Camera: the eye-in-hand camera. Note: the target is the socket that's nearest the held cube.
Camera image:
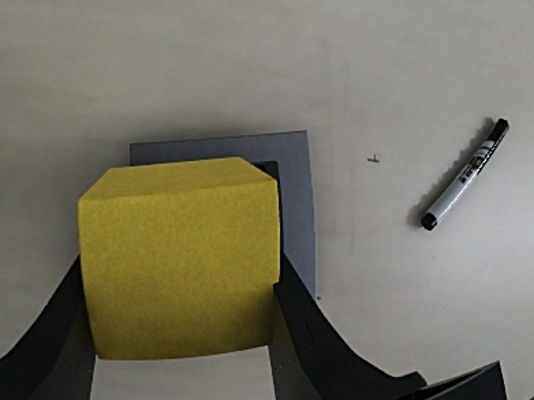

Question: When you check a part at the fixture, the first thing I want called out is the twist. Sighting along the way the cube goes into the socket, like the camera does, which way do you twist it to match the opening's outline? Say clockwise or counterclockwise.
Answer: clockwise
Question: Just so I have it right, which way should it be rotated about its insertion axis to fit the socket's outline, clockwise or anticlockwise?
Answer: Clockwise
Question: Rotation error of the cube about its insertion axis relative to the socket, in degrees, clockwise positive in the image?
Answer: -2
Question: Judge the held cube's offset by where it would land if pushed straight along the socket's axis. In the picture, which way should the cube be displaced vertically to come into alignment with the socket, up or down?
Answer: Down
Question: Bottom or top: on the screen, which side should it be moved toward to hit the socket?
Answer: bottom
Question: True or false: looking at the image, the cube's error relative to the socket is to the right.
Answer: False
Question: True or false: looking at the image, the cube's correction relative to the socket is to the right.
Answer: True
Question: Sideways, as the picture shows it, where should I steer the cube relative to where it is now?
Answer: Further right
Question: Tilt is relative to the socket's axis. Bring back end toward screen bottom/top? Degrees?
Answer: Toward screen top, 13°
